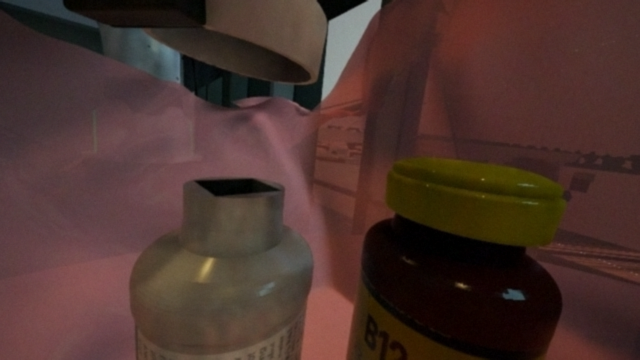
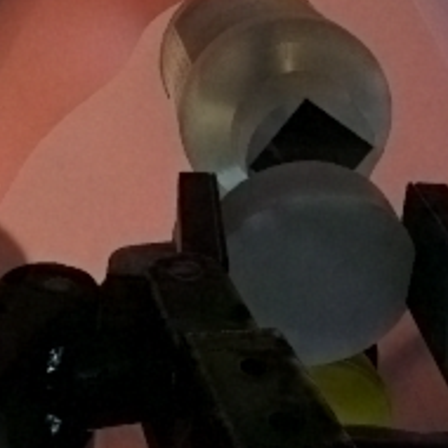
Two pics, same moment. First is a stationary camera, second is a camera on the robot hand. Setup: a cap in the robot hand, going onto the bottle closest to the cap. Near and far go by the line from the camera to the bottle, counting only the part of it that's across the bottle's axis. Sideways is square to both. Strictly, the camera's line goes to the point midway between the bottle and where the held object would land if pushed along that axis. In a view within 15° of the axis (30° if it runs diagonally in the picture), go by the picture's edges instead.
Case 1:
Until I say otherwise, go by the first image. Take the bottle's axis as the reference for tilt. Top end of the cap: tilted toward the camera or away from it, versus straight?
Toward

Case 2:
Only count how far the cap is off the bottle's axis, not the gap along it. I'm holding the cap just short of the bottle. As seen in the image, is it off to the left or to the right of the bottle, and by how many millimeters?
To the left, 0.9 mm

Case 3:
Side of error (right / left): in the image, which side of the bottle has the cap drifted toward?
Left

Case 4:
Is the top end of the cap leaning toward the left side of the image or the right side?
Right side

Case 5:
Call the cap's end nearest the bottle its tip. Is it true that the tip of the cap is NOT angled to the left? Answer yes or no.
no

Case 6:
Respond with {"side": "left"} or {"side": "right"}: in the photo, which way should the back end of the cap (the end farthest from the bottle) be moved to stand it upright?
{"side": "left"}

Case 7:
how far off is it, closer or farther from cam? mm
closer, 12.2 mm
